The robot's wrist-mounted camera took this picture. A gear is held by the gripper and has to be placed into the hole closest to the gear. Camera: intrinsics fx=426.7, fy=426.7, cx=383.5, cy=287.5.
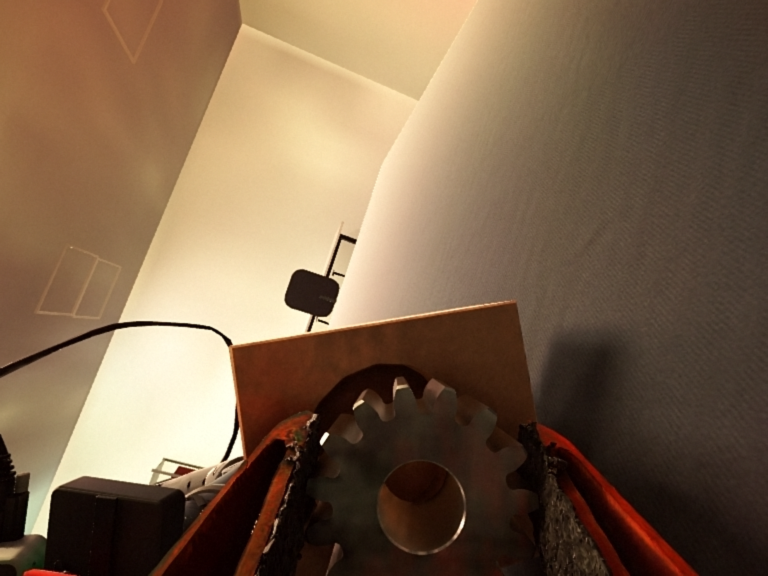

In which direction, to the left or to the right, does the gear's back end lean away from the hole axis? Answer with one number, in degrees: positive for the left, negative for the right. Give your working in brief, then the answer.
Leading end at [413, 467]
20 mm back along its center line: [419, 496]
If it were straight, that would be at [444, 500]
The difference has a component of 24.3 px to the left
At about 5.03 px/mm, that's 24.3 / 5.03 = 4.8 mm
Its back end leans asin(4.8 / 20) = 14° that way, so its leading end points to the right
=> 14
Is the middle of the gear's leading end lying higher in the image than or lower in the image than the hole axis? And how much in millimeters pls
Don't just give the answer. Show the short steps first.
Leading end at [413, 467], hole at [389, 449]
Gap along the axis ≈ 7.9 mm
Pushed straight in, it lands at [404, 458]
Its miss has a component of 9.5 px toward the bottom of the picture
Scale that way ≈ 4.1 px/mm
Offset = 9.5 / 4.1 = 2.3 mm
=> Lower, 2.3 mm
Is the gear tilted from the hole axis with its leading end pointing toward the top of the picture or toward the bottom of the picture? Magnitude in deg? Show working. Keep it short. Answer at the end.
Leading end at [413, 467]
20 mm back along its center line: [419, 496]
If it were straight, that would be at [444, 500]
The difference has a component of 4.6 px toward the top of the picture
At about 5.52 px/mm, that's 4.6 / 5.52 = 0.8 mm
Its back end leans asin(0.8 / 20) = 2° that way, so its leading end points toward the bottom of the picture
=> Down, 2°
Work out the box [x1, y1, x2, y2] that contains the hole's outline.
[303, 363, 468, 540]
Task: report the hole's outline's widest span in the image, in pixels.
178 px
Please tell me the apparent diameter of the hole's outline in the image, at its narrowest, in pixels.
162 px
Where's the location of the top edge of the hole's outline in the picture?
[389, 362]
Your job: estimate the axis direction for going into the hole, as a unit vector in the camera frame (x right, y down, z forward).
[-0.23, 0.10, 0.97]
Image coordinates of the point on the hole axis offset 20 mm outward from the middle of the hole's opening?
[412, 475]
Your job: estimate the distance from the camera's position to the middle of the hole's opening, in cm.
11.5 cm
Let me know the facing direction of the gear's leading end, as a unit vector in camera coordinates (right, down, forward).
[0.02, 0.14, 0.99]
